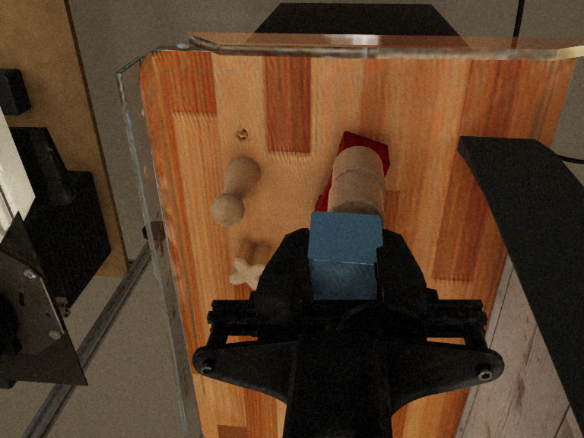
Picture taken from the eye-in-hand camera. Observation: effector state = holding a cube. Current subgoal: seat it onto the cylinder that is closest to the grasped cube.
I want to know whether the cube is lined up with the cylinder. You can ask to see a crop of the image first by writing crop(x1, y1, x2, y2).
crop(280, 170, 430, 320)
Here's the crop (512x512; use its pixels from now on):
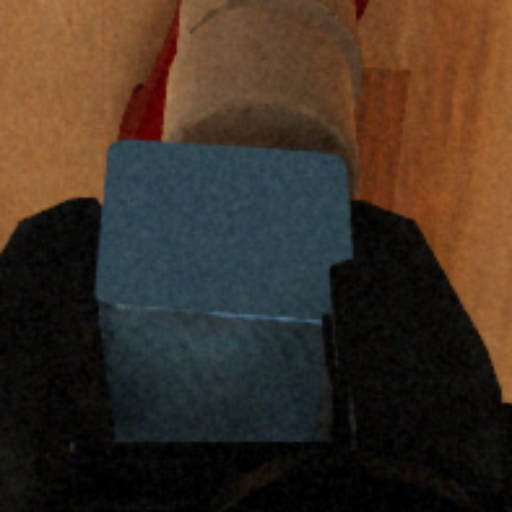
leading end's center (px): (216, 225)
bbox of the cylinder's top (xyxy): [160, 100, 359, 267]
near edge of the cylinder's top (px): (260, 99)
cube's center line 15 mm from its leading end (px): (215, 309)
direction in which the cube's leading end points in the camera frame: [0.08, -0.68, 0.72]
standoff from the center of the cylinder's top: 1.7 cm
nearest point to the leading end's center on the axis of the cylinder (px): (258, 254)
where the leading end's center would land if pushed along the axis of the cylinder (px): (219, 158)
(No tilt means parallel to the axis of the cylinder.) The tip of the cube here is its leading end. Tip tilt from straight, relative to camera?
11° toward the camera.
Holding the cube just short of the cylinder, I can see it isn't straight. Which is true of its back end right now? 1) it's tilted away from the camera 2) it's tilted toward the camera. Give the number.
1
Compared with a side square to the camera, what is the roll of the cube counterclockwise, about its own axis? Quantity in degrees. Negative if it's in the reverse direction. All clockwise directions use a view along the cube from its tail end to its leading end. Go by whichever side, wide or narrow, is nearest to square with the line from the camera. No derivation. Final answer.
-4
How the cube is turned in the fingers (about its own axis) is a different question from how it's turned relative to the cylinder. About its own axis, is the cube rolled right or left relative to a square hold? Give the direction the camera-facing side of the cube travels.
right
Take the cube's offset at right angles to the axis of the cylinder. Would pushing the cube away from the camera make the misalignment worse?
No
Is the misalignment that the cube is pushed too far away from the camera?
No
